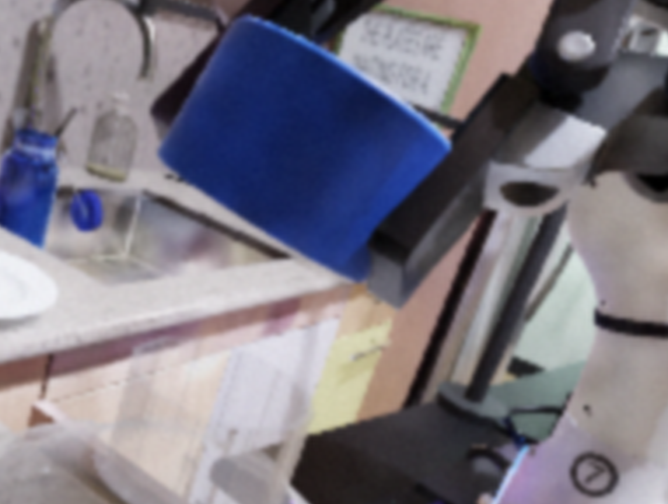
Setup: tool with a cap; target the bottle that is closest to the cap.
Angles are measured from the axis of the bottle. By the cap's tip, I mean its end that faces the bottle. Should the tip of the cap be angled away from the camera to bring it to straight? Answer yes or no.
yes

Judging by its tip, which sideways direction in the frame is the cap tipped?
Left

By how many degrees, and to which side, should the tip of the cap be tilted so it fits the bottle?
15° to the right

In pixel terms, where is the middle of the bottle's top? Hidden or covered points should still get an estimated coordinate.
(223, 380)

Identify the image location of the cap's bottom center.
(259, 220)

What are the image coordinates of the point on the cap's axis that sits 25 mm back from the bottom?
(339, 90)

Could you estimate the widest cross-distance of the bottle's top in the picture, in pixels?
190 px

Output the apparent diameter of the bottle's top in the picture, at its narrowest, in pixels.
77 px

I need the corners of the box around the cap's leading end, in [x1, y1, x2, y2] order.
[153, 156, 362, 286]

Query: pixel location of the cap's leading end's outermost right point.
(362, 284)

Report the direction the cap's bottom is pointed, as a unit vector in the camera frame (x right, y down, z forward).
[-0.52, 0.83, 0.21]

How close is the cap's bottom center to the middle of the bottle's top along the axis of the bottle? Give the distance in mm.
31.7 mm

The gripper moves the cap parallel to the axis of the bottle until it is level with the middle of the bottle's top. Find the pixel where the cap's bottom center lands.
(209, 381)
